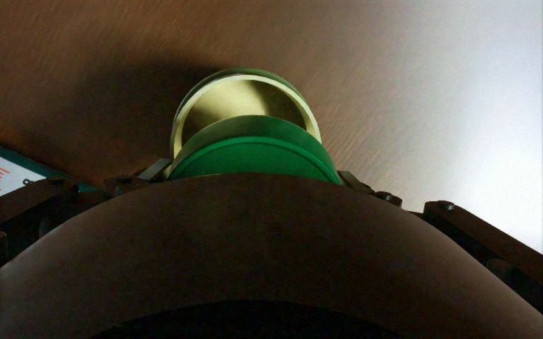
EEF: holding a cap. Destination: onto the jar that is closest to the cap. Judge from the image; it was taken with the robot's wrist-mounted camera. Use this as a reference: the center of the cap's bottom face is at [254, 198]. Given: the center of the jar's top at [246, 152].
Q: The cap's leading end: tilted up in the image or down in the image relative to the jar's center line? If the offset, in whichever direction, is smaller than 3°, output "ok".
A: up
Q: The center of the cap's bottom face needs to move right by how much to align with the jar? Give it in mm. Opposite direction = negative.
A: -2.3
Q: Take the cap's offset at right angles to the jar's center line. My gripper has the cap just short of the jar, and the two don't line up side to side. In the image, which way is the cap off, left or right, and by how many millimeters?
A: Right, 2.3 mm
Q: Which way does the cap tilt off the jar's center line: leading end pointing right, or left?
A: right
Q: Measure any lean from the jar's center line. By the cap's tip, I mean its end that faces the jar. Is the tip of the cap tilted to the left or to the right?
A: The tip is tilted to the right.
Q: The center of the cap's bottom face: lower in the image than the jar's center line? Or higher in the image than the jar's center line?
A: lower
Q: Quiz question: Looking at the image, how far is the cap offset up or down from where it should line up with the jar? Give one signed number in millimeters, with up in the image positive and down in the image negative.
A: -17.0 mm
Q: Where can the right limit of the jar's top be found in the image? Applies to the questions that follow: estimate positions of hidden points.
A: [322, 151]
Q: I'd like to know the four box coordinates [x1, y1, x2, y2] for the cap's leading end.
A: [166, 114, 340, 268]
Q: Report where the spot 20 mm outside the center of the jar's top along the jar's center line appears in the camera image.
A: [248, 164]
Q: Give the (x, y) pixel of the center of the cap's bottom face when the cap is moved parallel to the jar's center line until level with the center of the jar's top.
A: [253, 192]
